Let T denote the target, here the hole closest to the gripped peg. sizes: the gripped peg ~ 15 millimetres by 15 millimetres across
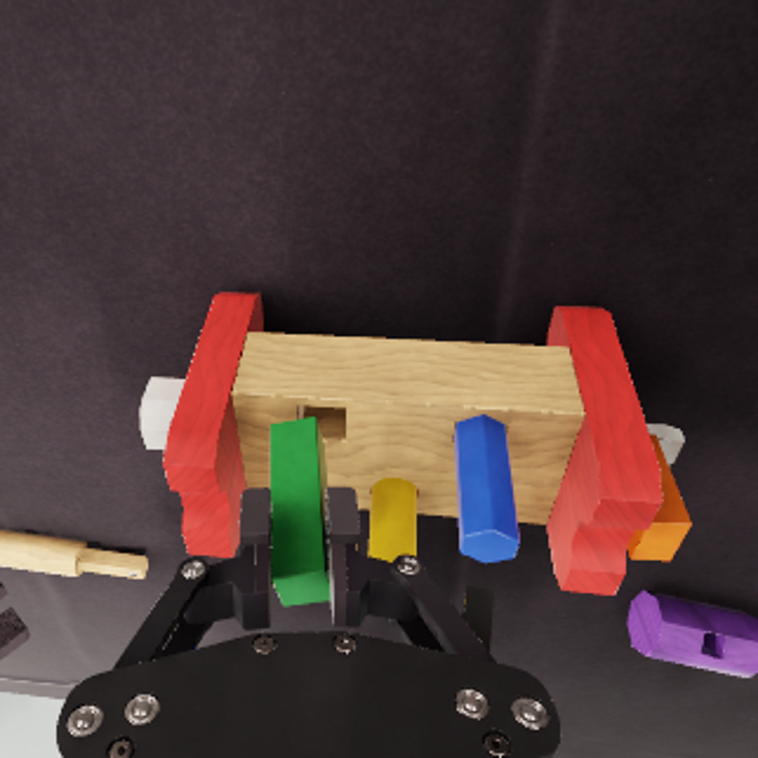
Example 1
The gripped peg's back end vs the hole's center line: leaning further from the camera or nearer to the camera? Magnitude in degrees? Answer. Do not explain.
1° nearer

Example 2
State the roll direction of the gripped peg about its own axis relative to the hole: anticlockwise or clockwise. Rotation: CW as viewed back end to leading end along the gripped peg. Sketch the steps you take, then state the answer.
Across its leading end, its midline runs from (274, 437) to (320, 429)
Matched to the hole, that would run from (274, 434) to (321, 432)
So it's rolled about 10° anticlockwise
Answer: anticlockwise

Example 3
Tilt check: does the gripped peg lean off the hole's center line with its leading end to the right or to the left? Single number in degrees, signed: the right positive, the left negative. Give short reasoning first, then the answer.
Leading end at (297, 433)
50 mm back along its center line: (303, 577)
If it were straight, that would be at (274, 576)
The difference has a component of 29.1 px to the right
At about 3.77 px/mm, that's 29.1 / 3.77 = 7.7 mm
Its back end leans asin(7.7 / 50) = 9° that way, so its leading end points to the left
Answer: -9

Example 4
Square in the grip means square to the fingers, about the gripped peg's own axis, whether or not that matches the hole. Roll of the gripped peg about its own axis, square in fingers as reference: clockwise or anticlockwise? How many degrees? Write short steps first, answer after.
Across its leading end, its midline runs from (274, 437) to (320, 429)
Square in the fingers, that would run from (274, 433) to (321, 433)
So it's rolled about 13° anticlockwise
Answer: 13° anticlockwise
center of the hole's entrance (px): (322, 423)
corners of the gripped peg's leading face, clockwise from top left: (269, 422), (315, 414), (325, 444), (280, 451)
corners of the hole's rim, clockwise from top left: (297, 405), (345, 408), (345, 440), (299, 437)
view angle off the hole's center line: 49°
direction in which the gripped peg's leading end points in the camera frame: [-0.01, -0.67, 0.74]
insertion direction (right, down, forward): [0.14, -0.67, 0.73]
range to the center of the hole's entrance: 22.6 cm
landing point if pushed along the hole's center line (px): (300, 418)
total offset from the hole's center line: 7.4 mm
